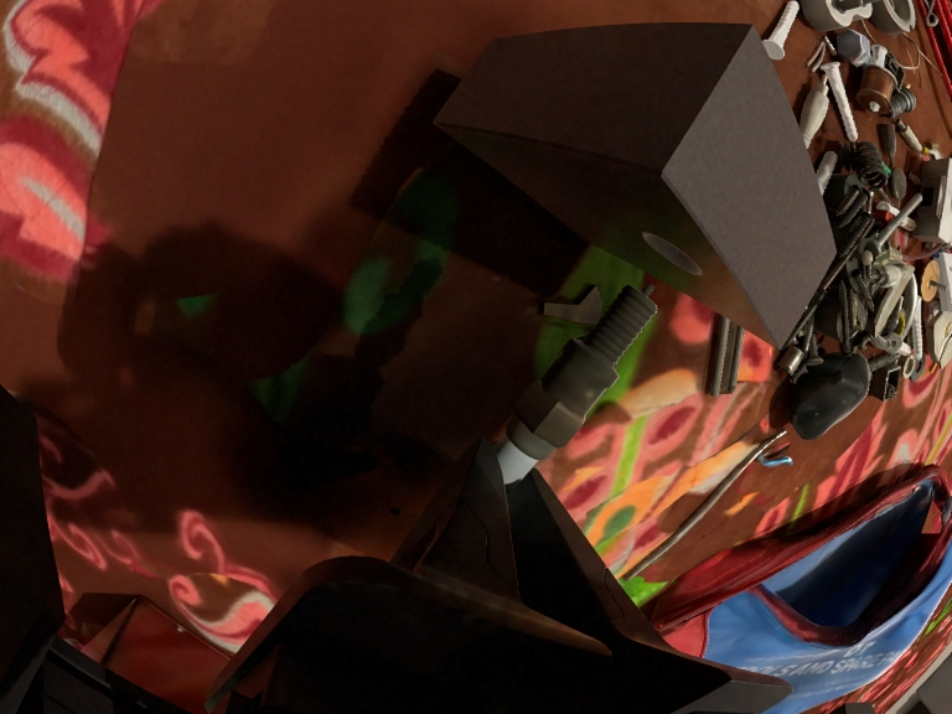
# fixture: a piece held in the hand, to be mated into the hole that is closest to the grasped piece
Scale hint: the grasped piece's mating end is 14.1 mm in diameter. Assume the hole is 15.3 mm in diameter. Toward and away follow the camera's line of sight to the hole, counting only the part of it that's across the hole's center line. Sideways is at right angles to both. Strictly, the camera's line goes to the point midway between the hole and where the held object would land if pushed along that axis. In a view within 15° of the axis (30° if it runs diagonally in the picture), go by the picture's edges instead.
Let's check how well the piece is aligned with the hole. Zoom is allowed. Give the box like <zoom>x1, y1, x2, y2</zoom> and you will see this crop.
<zoom>420, 190, 760, 530</zoom>
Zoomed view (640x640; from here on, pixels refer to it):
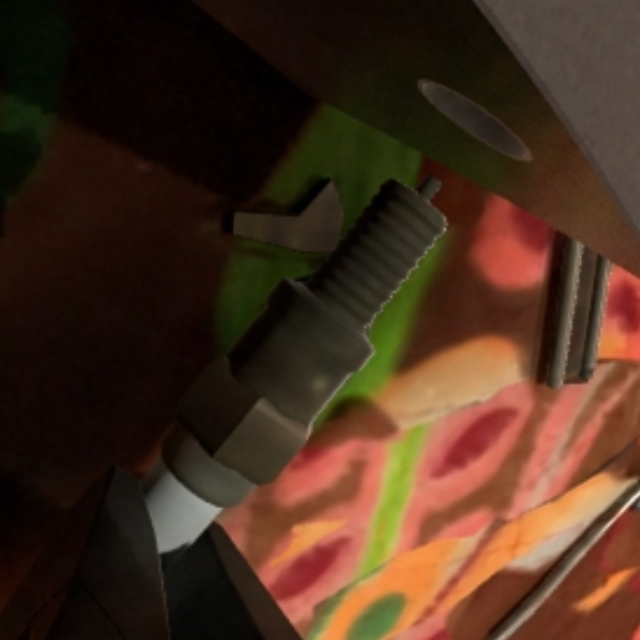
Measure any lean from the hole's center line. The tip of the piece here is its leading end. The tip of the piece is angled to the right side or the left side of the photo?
It is angled to the right side.
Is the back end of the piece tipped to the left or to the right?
left
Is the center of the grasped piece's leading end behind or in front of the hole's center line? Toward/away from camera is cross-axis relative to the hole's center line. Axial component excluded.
in front
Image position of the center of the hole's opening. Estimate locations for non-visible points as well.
(474, 120)
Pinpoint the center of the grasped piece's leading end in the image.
(435, 178)
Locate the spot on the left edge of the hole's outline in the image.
(422, 85)
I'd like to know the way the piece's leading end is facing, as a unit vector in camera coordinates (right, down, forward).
[0.58, -0.78, -0.22]
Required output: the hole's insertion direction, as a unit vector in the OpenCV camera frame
[0.54, -0.81, -0.21]
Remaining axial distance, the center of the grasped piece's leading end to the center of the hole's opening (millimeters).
9 mm
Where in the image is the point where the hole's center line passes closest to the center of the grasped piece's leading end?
(433, 183)
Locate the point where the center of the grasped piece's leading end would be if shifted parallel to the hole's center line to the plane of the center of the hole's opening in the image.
(477, 114)
